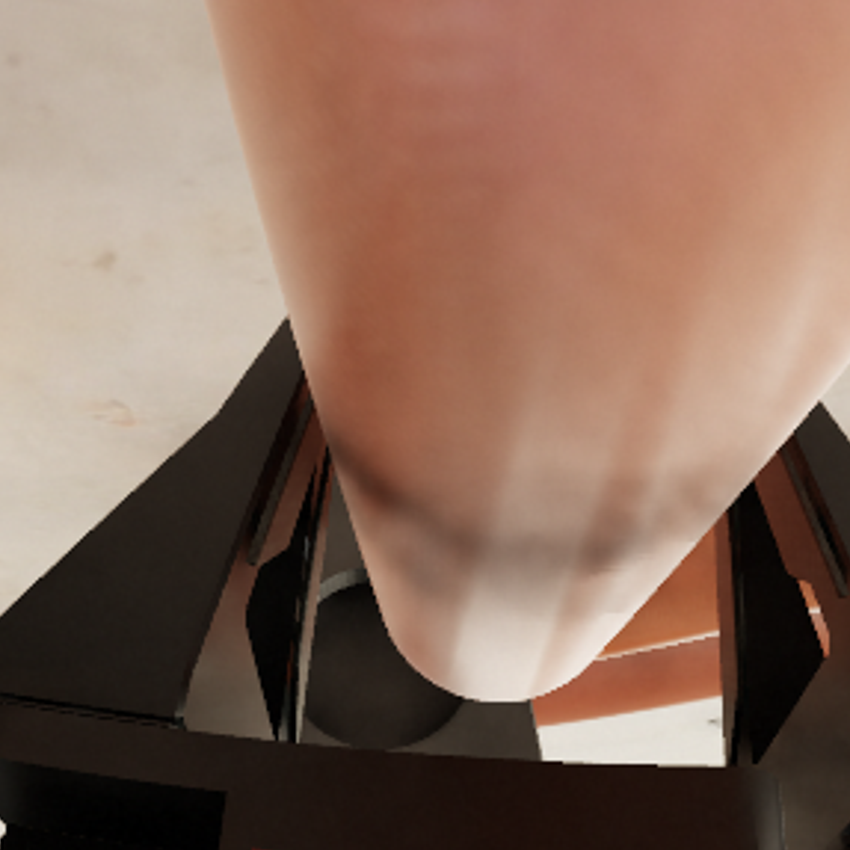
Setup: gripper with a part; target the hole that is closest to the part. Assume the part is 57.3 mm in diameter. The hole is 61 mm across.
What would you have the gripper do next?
Tilt the part's back end 7.0 degrees toward the top of the picture, pivoting on its leading end. Shift the part 31.5 mm to the left and 6.2 mm toward the top of the picture. Then slide it straight in.
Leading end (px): (498, 583)
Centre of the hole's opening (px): (378, 656)
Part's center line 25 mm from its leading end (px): (503, 561)
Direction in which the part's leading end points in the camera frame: [-0.09, 0.43, 0.90]
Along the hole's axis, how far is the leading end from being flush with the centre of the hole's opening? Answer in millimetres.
Can't tell exactly from nearly end-on: about 88 to 128 mm. A look from the side would help.
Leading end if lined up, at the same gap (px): (367, 551)
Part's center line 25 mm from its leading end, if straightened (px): (506, 548)
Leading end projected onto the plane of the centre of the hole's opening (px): (477, 680)
